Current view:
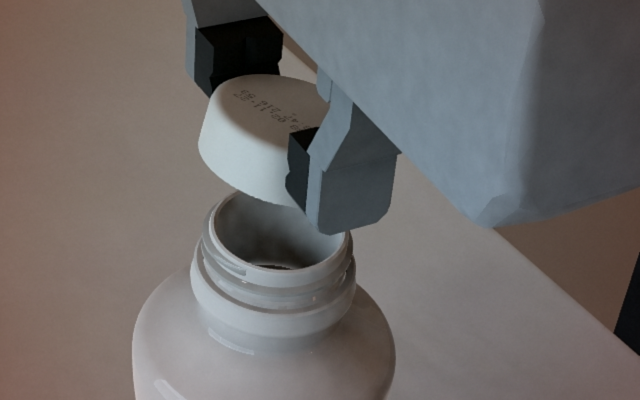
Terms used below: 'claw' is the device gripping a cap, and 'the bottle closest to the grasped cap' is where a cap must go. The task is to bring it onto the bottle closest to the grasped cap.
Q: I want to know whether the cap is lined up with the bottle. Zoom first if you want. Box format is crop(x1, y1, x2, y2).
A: crop(170, 50, 510, 390)
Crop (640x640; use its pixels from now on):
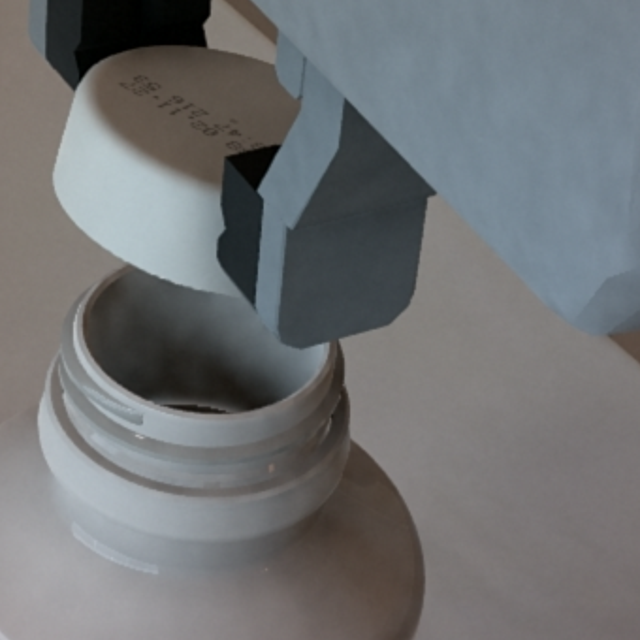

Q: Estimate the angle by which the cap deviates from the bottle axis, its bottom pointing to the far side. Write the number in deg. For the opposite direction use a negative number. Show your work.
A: If it were straight, the cap would be seen about 52° from end-on
It's seen about 62° from end-on
Its top leans 62 - 52 = 10° to the far side, so its bottom points to the near side
=> -10

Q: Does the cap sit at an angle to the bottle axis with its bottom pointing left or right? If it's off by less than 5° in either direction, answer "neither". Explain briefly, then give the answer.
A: Bottom at [210, 212]
10 mm back along its center line: [230, 140]
If it were straight, that would be at [217, 146]
The difference has a component of 12.4 px right
At about 8.49 px/mm, that's 12.4 / 8.49 = 1.5 mm
Its top leans asin(1.5 / 10) = 9° that way, so its bottom points left
=> left

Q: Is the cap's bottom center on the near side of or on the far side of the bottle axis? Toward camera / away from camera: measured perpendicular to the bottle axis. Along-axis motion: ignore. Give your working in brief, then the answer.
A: Bottom at [210, 212], bottle at [206, 330]
Gap along the axis ≈ 21.7 mm
Pushed straight on, it lands at [194, 348]
Its miss has a component of 19.1 px to the near side
Scale that way ≈ 5.21 px/mm
Offset = 19.1 / 5.21 = 3.7 mm
=> near side

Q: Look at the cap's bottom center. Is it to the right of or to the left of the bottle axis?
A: left

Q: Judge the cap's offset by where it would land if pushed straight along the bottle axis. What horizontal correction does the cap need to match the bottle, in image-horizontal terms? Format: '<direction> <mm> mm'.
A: right 1.3 mm

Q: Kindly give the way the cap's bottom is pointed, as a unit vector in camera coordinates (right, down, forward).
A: [-0.26, 0.83, 0.49]
